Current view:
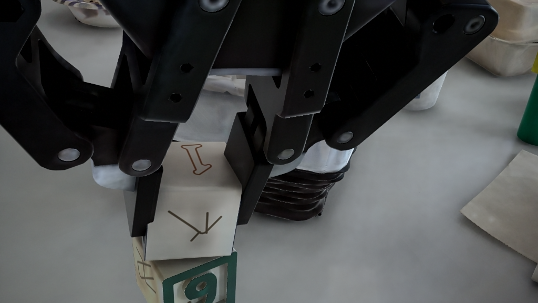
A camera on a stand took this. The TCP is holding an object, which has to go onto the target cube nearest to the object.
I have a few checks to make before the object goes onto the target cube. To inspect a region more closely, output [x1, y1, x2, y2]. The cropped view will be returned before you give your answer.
[100, 100, 300, 300]
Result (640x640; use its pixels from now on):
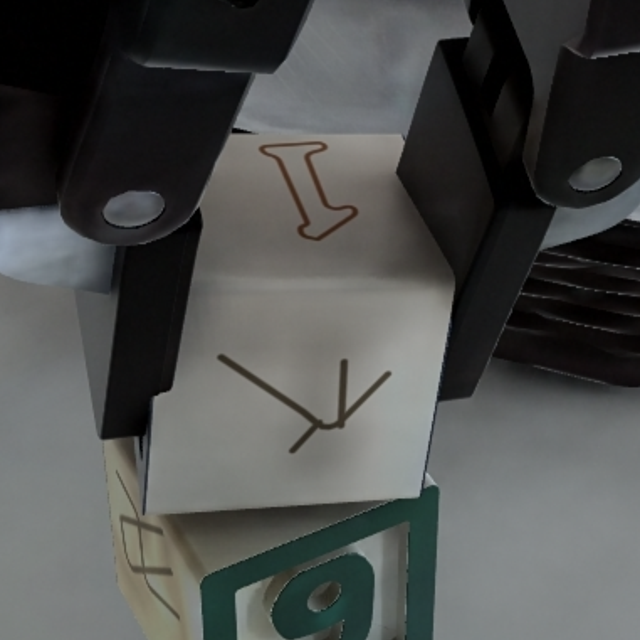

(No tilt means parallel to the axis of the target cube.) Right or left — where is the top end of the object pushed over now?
It is pushed over to the right.

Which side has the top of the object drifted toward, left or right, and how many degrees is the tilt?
Right, 6°

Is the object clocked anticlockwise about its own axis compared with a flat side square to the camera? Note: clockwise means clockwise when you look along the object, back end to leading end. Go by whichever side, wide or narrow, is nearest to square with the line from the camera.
yes

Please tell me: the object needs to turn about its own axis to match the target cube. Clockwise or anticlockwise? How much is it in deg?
anticlockwise, 18°

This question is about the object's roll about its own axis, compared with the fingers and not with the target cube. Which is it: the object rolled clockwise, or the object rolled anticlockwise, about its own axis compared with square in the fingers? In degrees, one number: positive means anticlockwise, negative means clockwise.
-6

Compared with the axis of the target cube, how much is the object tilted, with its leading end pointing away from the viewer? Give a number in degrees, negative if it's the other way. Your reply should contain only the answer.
-2

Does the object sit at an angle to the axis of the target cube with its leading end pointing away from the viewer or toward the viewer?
toward
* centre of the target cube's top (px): (267,446)
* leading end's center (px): (267,422)
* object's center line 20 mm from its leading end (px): (279,279)
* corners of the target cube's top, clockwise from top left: (97,412), (323,336), (442,481), (199,578)
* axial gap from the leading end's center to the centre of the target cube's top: 3.6 mm
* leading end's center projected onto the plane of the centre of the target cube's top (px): (268,445)
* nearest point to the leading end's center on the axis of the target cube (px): (265,423)
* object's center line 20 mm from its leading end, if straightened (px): (260,283)
